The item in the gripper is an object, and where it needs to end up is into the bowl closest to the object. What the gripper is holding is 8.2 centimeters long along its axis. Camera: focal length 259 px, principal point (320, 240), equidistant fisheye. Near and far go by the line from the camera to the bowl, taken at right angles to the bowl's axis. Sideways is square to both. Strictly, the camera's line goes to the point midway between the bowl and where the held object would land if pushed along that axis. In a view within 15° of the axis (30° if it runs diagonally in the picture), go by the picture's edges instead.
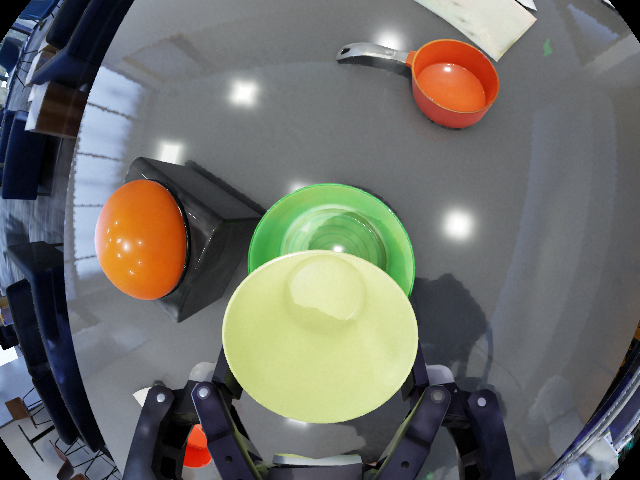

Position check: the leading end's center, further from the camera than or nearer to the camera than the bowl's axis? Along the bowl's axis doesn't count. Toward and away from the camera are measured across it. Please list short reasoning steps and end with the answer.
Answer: Leading end at (324, 294), bowl at (328, 270)
Gap along the axis ≈ 4.0 mm
Pushed straight in, it lands at (325, 292)
Its miss has a component of 21.0 px further from the camera
Scale that way ≈ 1.38 px/mm
Offset = 21.0 / 1.38 = 15.2 mm
Answer: further

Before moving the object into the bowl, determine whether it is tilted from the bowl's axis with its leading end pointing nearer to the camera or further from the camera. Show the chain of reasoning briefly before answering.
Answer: Leading end at (324, 294)
50 mm back along its center line: (321, 321)
If it were straight, that would be at (309, 323)
The difference has a component of 7.5 px nearer to the camera
At about 1.79 px/mm, that's 7.5 / 1.79 = 4.2 mm
Its back end leans asin(4.2 / 50) = 5° that way, so its leading end points further from the camera
Answer: further
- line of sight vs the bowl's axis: 14°
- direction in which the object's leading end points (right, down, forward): [0.04, -0.06, 1.00]
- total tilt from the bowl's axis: 7°
